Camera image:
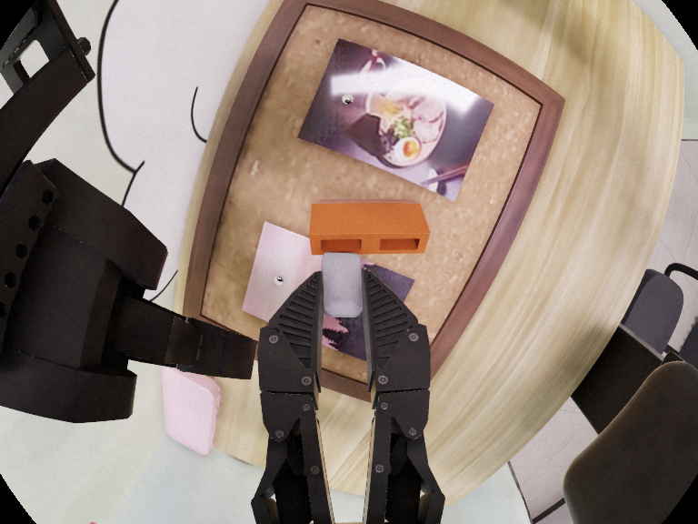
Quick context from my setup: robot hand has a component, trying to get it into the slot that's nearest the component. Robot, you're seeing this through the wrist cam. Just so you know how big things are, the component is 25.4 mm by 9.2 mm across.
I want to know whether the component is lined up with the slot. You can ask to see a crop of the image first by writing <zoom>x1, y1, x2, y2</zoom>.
<zoom>300, 220, 410, 330</zoom>
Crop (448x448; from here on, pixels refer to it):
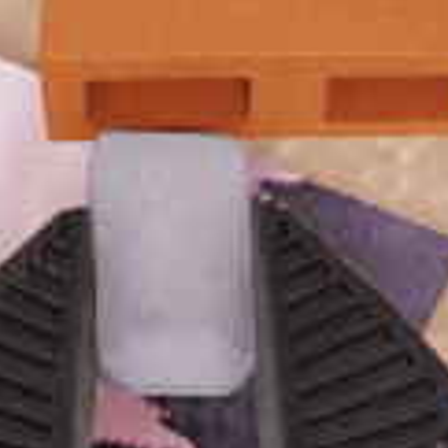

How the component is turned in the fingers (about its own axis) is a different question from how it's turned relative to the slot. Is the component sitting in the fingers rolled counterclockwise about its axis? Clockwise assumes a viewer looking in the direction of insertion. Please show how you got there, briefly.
Across its leading end, its midline runs from [94, 142] to [236, 148]
Square in the fingers, that would run from [93, 148] to [237, 143]
So it's rolled about 8° clockwise
So: No

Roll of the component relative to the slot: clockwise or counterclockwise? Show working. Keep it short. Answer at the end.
Across its leading end, its midline runs from [94, 142] to [236, 148]
Matched to the slot, that would run from [93, 148] to [237, 143]
So it's rolled about 8° clockwise
So: Clockwise

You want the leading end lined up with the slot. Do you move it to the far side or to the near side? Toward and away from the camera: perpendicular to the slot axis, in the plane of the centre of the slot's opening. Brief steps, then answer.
Leading end at [165, 145], slot at [167, 102]
Gap along the axis ≈ 4.1 mm
Pushed straight in, it lands at [165, 127]
Its miss has a component of 25.3 px to the far side
Scale that way ≈ 4.14 px/mm
Offset = 25.3 / 4.14 = 6.1 mm
So: Near side

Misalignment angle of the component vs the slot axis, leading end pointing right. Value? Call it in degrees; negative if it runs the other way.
-1

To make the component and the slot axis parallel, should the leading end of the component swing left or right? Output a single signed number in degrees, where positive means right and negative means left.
1

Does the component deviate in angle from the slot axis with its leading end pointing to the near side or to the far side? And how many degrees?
Near side, 8 deg

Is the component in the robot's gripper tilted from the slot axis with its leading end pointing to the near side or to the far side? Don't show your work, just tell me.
Near side
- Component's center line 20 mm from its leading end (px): [170, 251]
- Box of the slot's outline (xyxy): [82, 77, 251, 126]
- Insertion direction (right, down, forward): [-0.03, -0.76, 0.65]
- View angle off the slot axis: 46 deg
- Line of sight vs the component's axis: 56 deg
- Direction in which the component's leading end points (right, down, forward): [-0.05, -0.84, 0.54]
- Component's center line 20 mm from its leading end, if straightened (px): [167, 242]
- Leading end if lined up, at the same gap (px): [167, 120]
